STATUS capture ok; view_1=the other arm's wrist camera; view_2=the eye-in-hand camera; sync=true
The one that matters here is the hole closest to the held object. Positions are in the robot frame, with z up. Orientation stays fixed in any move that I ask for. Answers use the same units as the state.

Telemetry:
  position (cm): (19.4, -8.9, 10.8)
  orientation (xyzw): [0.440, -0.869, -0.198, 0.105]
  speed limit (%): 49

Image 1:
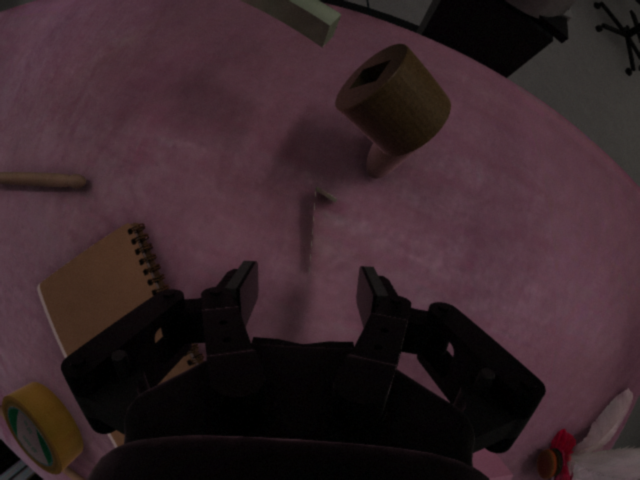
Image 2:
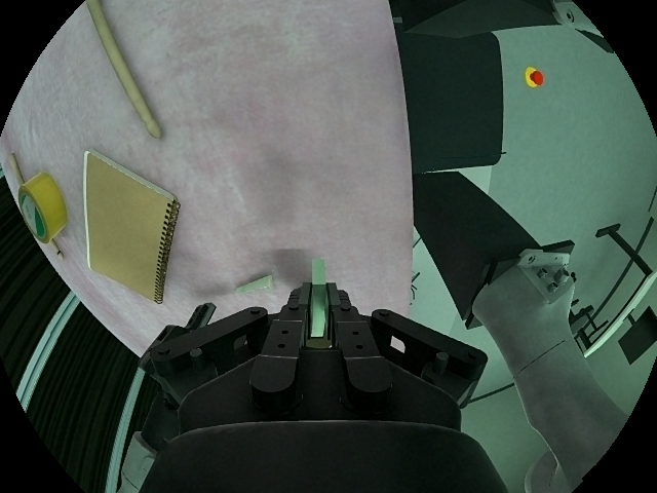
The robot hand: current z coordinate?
10.8 cm
